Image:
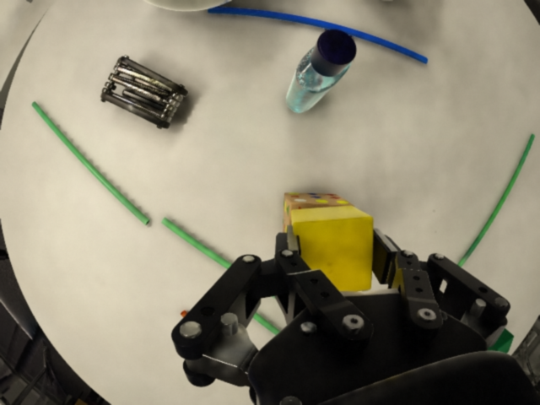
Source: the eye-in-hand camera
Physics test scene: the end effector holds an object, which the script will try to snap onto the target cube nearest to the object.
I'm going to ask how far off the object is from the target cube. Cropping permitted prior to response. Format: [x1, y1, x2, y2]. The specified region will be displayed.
[220, 140, 370, 290]
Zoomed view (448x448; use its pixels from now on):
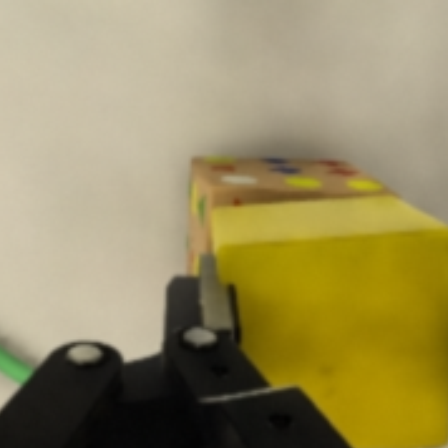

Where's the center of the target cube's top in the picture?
(299, 286)

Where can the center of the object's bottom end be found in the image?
(307, 290)

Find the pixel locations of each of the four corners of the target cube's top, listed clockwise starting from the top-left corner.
(210, 185), (403, 196), (376, 375), (194, 372)

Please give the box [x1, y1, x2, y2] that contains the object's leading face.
[210, 193, 394, 382]

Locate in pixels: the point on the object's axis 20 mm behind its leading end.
(319, 313)

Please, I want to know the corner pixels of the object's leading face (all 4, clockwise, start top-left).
(210, 206), (394, 193), (394, 367), (220, 382)

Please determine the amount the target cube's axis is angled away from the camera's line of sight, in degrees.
23

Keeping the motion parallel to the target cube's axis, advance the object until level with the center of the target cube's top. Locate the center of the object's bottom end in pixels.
(303, 285)

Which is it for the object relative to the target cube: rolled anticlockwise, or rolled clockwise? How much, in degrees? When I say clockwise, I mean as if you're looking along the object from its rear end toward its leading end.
8 degrees anticlockwise

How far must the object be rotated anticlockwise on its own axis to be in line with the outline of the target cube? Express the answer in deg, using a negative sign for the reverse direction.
-8

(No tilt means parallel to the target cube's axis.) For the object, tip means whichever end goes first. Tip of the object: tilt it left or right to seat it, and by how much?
Left by 4°

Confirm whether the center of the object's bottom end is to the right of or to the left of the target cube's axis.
right

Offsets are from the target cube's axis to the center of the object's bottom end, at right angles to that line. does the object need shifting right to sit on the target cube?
no

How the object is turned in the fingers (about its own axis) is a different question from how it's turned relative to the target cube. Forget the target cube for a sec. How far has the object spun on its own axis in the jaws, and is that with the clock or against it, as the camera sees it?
6 degrees against the clock

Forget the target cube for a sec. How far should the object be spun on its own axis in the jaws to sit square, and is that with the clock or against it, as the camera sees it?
6 degrees with the clock
